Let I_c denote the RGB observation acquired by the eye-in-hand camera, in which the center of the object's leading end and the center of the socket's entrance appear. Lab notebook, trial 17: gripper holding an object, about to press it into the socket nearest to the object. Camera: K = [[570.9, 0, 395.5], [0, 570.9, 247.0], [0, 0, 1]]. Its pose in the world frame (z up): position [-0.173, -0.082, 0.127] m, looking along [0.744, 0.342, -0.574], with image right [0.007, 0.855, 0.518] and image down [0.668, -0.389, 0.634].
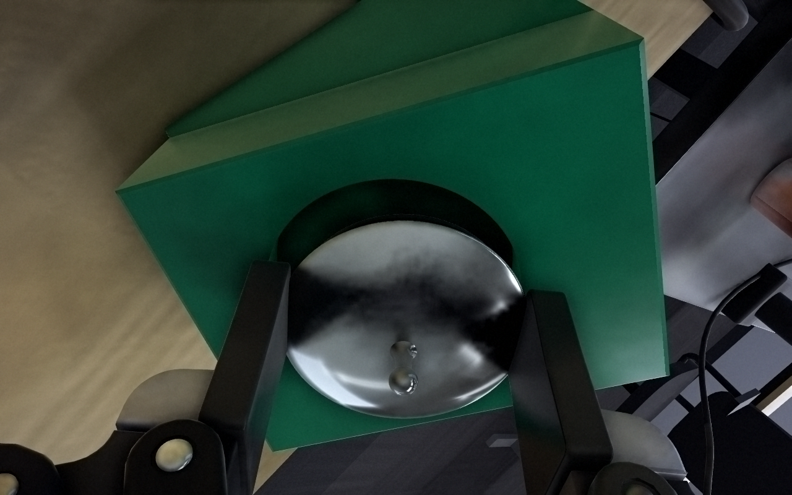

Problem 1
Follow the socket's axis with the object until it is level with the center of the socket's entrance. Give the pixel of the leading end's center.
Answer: (403, 306)

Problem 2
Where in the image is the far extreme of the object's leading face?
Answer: (400, 385)

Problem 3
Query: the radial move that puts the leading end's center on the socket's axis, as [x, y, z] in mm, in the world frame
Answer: [-2.6, -1.4, -1.8]

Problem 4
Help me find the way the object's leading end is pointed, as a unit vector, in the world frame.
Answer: [0.29, 0.50, -0.81]

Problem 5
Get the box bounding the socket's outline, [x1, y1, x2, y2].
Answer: [266, 178, 520, 388]

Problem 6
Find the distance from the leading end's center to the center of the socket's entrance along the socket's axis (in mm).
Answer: 1

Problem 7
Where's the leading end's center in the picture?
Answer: (403, 307)

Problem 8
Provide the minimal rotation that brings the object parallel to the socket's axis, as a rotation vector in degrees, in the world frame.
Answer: [0, 0, 0]

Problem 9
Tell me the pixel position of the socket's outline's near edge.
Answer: (395, 179)

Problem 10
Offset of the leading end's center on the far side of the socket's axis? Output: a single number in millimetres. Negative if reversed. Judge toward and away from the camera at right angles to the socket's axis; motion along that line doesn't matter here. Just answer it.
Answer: 3

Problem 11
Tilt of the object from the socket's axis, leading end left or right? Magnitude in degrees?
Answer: 0 deg

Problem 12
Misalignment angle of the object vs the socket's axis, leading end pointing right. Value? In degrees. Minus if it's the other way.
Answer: 0

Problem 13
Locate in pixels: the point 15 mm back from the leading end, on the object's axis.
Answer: (403, 355)

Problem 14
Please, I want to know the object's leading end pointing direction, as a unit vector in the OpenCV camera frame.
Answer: [0.01, -0.52, 0.85]

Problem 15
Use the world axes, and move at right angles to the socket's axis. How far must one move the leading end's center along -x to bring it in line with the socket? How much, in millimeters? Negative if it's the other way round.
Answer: 3

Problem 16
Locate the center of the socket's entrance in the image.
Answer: (393, 295)

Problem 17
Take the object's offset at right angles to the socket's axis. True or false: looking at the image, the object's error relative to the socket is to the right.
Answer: True
